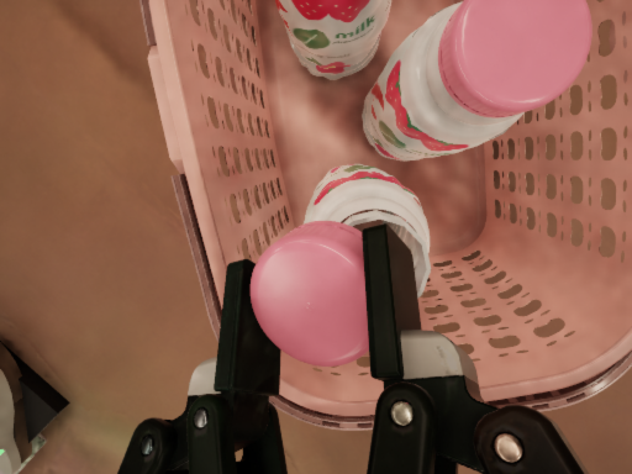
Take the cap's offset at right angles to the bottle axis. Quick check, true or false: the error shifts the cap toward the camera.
False
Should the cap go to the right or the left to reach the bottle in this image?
The right
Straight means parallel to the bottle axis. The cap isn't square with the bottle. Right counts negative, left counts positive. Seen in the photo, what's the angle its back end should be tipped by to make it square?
-19°
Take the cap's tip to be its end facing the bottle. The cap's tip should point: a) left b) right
a
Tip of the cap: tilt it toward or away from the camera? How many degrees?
Away, 5°
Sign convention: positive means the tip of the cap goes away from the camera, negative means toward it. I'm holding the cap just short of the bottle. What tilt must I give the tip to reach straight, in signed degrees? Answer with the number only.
5
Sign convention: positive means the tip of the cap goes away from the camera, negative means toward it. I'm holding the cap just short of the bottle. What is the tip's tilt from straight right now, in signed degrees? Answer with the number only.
-5
